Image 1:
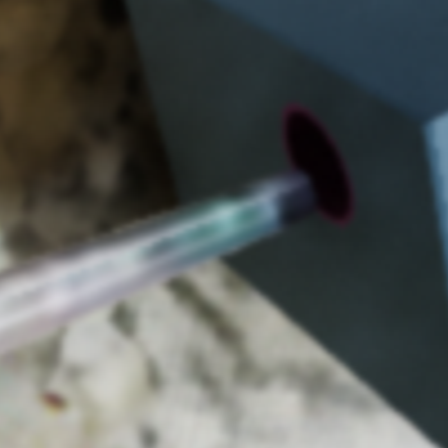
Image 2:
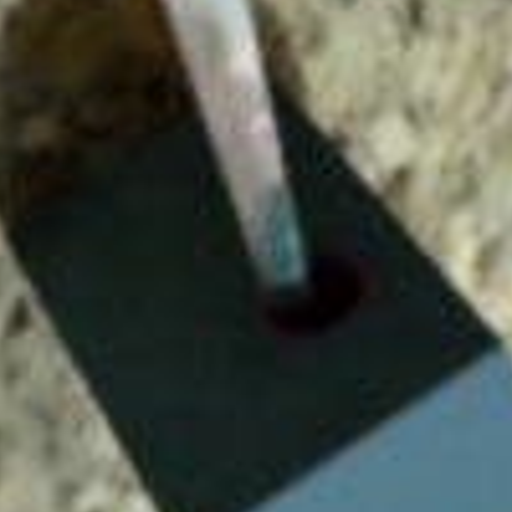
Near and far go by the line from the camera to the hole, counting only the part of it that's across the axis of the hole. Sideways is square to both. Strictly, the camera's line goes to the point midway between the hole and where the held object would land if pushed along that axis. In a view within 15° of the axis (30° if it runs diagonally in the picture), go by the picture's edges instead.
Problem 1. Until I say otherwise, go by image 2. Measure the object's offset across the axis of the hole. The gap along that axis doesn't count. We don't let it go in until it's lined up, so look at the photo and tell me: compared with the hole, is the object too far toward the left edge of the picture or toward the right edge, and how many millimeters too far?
Toward the left edge, 2.4 mm

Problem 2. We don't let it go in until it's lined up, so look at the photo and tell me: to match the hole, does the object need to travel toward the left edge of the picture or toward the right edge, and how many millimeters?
Toward the right edge, 2.4 mm

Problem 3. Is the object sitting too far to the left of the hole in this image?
Yes

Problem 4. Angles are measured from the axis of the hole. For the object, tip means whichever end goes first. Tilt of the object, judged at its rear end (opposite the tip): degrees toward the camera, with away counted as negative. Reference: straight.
5°

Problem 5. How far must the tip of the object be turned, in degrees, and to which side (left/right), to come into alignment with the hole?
9 degrees, right

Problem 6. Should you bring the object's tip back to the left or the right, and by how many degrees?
The right, 9°
